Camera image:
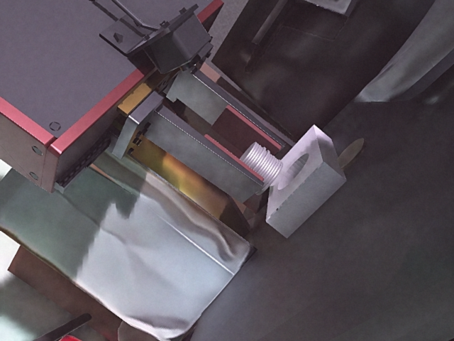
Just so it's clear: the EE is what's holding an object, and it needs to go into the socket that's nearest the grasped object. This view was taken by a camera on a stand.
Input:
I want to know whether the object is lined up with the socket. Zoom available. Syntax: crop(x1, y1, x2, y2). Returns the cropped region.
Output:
crop(200, 140, 320, 260)
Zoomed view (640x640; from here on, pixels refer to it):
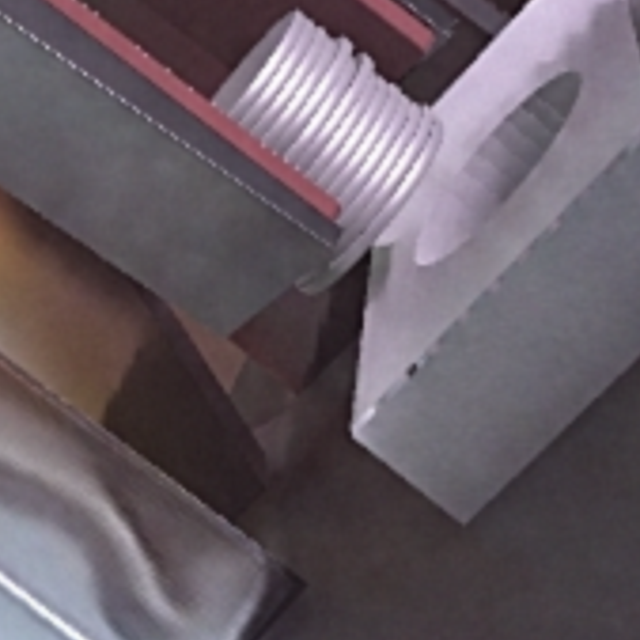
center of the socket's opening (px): (496, 166)
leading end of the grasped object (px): (374, 207)
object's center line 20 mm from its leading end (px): (236, 99)
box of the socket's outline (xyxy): [415, 70, 581, 264]
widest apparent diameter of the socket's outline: 250 px
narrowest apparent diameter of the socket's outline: 56 px
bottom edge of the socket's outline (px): (416, 262)
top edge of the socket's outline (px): (577, 70)
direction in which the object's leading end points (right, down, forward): [0.79, 0.61, 0.09]
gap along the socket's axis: 7.2 mm
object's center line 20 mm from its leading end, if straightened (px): (239, 96)
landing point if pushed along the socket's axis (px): (422, 246)
